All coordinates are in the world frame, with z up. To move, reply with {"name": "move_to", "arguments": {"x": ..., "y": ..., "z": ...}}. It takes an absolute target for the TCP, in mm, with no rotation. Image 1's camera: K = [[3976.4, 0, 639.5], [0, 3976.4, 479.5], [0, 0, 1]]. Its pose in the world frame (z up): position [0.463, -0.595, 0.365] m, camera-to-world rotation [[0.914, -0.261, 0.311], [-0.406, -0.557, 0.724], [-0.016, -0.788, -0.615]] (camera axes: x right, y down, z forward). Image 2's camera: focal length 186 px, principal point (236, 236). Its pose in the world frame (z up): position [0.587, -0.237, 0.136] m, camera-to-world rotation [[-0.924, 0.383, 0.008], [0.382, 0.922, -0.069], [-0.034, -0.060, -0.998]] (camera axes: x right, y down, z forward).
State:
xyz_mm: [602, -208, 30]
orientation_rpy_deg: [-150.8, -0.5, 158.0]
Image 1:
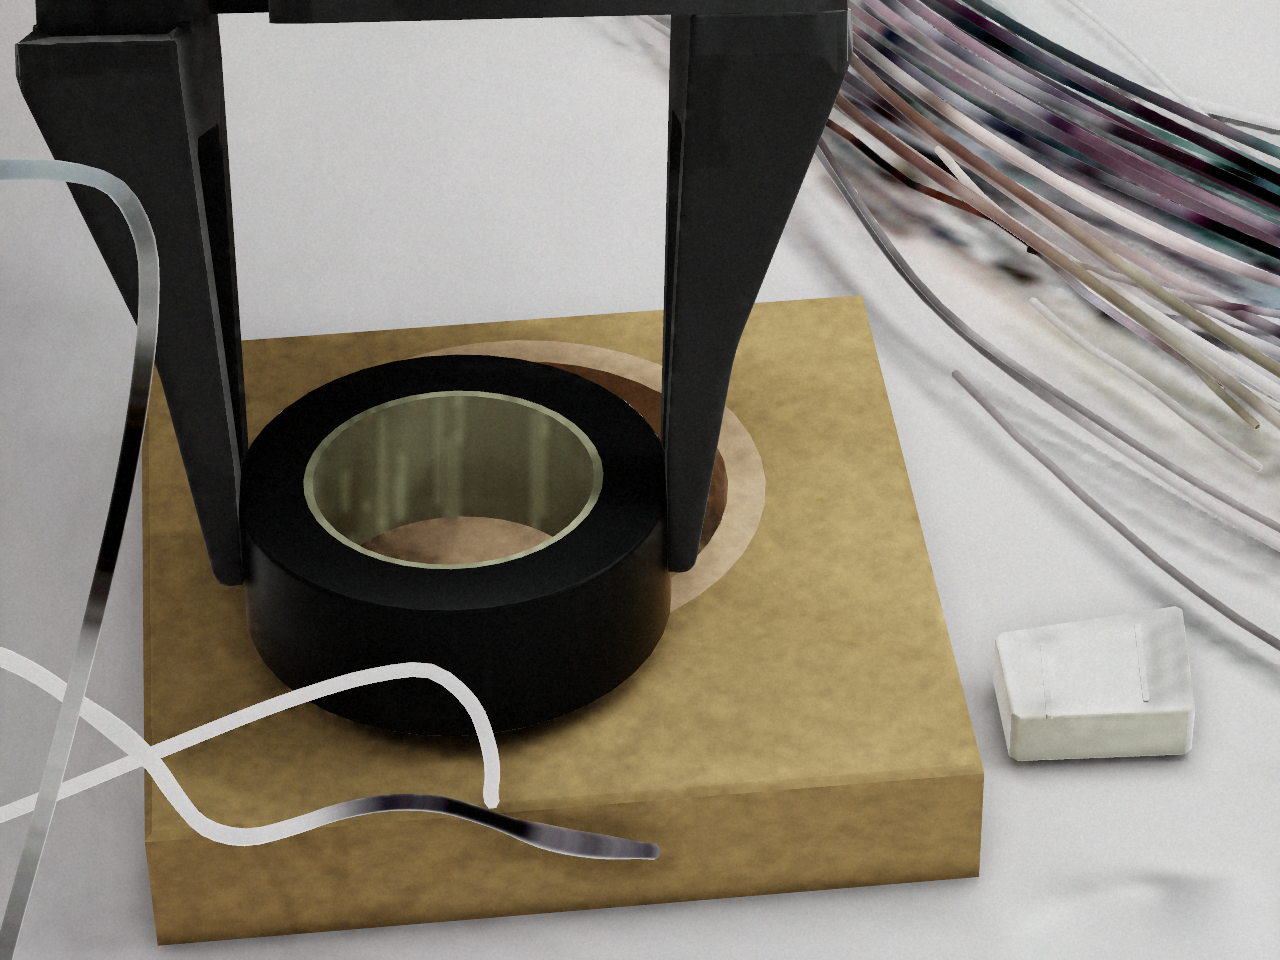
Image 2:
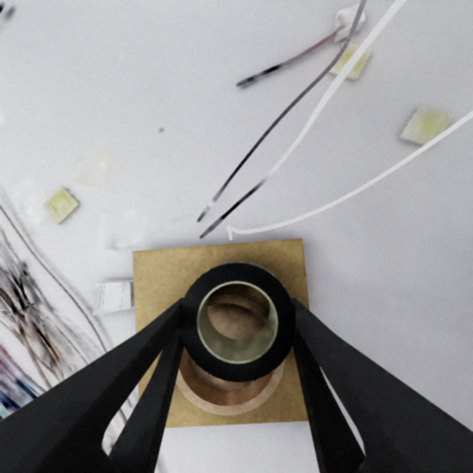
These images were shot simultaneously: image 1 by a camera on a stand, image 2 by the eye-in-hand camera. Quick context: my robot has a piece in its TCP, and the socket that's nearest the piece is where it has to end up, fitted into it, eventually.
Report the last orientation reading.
[-150.8, -0.5, 158.0]

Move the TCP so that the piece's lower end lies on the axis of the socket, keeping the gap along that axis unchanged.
{"name": "move_to", "arguments": {"x": 620, "y": -184, "z": 30}}
